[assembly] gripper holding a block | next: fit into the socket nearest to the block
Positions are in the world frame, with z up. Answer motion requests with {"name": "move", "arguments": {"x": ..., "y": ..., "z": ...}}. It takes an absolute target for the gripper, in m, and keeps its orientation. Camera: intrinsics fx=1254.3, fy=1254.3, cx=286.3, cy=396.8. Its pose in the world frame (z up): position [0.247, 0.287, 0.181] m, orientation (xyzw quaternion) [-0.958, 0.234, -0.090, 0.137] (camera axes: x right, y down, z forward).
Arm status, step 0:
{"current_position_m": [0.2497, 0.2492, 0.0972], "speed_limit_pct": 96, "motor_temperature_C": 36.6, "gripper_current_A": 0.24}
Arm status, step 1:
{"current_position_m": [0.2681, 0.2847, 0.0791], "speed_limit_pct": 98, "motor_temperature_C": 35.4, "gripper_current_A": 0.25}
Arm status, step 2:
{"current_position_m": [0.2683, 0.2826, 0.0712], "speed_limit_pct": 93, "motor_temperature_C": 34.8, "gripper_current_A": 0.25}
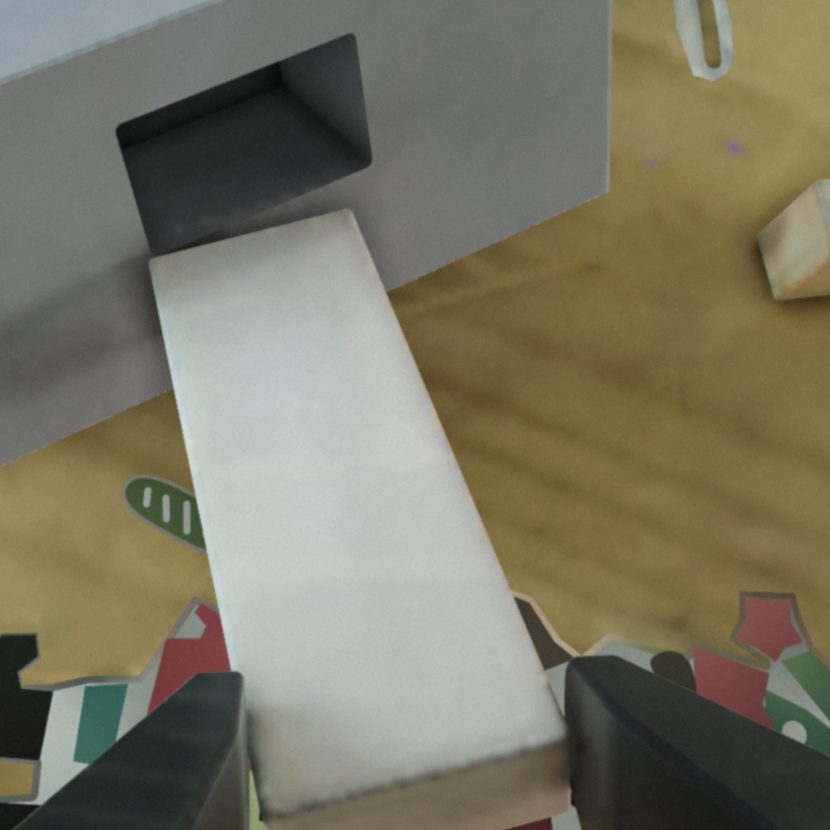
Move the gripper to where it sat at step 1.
{"name": "move", "arguments": {"x": 0.2681, "y": 0.2847, "z": 0.0791}}
